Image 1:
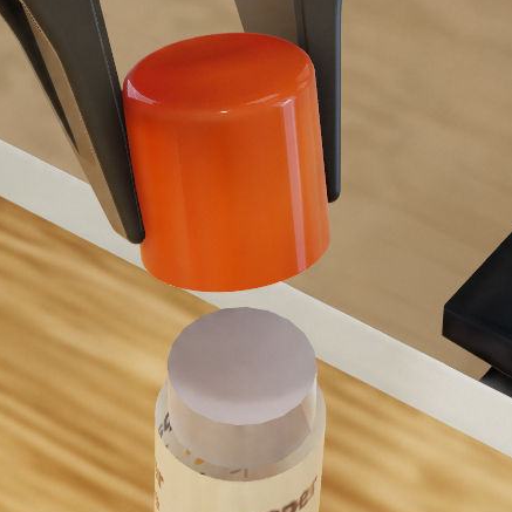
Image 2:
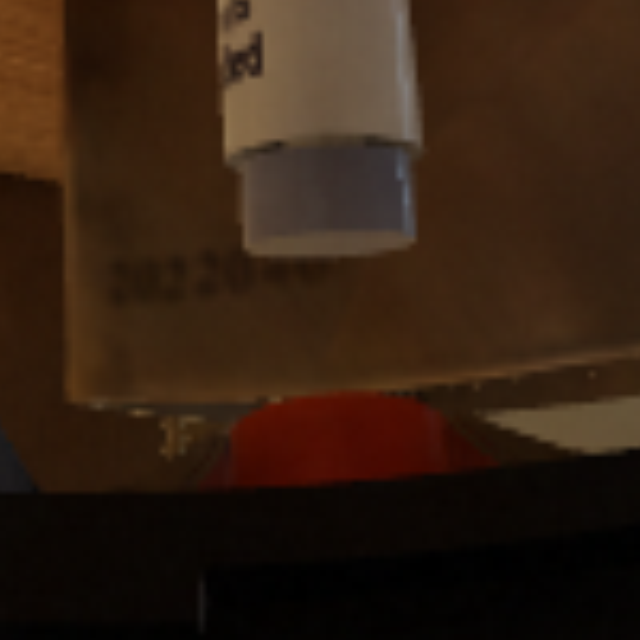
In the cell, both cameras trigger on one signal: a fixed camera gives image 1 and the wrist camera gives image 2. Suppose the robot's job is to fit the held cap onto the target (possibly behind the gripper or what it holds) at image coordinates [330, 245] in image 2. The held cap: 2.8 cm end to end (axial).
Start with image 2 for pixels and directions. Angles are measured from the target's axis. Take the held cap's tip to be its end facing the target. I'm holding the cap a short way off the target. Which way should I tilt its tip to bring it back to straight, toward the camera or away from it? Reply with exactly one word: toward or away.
toward
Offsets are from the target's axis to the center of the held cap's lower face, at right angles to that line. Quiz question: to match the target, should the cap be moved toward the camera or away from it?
Away from it
